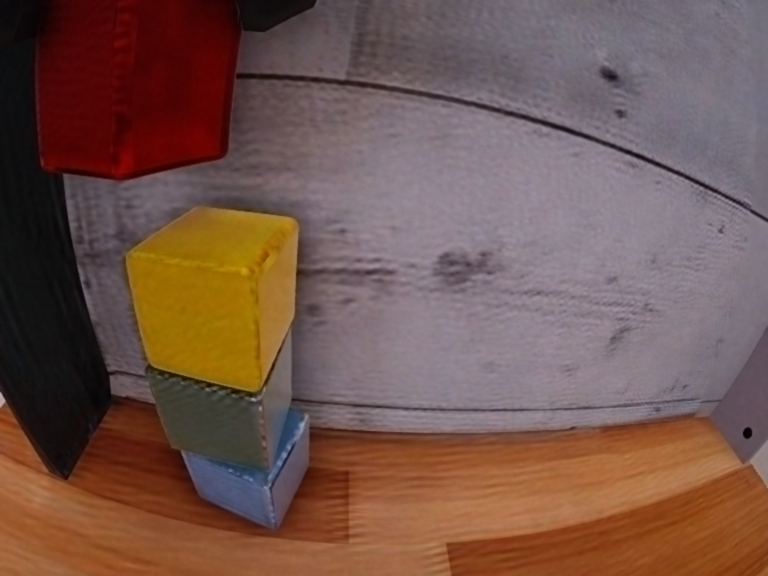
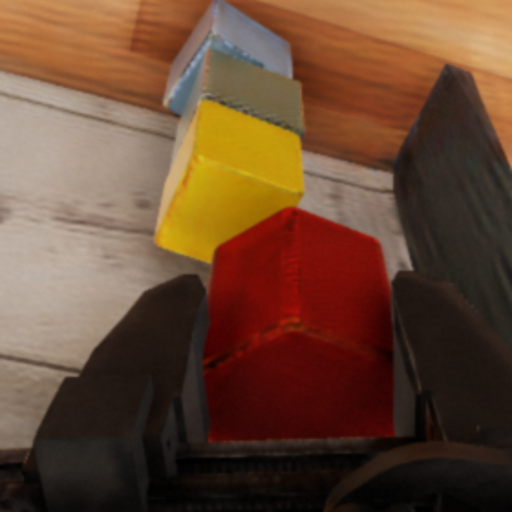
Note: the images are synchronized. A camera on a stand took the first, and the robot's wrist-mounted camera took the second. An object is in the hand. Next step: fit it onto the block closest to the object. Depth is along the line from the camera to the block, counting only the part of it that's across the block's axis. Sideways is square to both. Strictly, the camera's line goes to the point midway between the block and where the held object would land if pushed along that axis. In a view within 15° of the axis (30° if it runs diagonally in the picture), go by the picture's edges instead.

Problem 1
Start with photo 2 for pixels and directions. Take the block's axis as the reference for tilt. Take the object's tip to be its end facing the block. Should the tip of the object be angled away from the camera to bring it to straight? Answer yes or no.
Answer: no
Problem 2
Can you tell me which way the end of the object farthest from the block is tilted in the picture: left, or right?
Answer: Left
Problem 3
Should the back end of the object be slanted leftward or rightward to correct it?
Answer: It should be slanted rightward.
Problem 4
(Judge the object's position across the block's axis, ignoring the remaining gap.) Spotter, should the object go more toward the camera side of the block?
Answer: Yes
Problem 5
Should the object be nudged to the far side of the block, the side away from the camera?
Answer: No
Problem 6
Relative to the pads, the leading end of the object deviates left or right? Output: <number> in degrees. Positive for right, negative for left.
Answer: 0
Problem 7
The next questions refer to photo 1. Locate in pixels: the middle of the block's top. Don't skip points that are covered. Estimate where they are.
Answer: (217, 230)
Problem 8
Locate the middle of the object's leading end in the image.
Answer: (139, 147)
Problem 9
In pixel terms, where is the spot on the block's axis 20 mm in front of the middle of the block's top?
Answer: (218, 134)
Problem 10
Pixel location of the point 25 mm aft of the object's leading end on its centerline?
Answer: (145, 25)
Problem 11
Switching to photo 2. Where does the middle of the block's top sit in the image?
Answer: (226, 221)
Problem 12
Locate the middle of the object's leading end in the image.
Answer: (299, 283)
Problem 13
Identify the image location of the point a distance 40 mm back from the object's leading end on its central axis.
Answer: (302, 411)
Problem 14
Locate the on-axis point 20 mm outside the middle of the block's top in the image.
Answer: (223, 276)
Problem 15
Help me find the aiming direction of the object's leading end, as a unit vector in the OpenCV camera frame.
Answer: [0.02, -0.51, 0.86]
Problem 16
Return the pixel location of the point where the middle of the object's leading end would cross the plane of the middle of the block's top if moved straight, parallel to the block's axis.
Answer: (296, 237)
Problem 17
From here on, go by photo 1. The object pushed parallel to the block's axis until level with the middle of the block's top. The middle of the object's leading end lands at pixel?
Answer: (144, 226)
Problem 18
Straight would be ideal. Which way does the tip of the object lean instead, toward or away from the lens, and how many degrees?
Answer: Away from the lens, 7°
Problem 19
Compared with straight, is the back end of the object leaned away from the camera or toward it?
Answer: Toward the camera
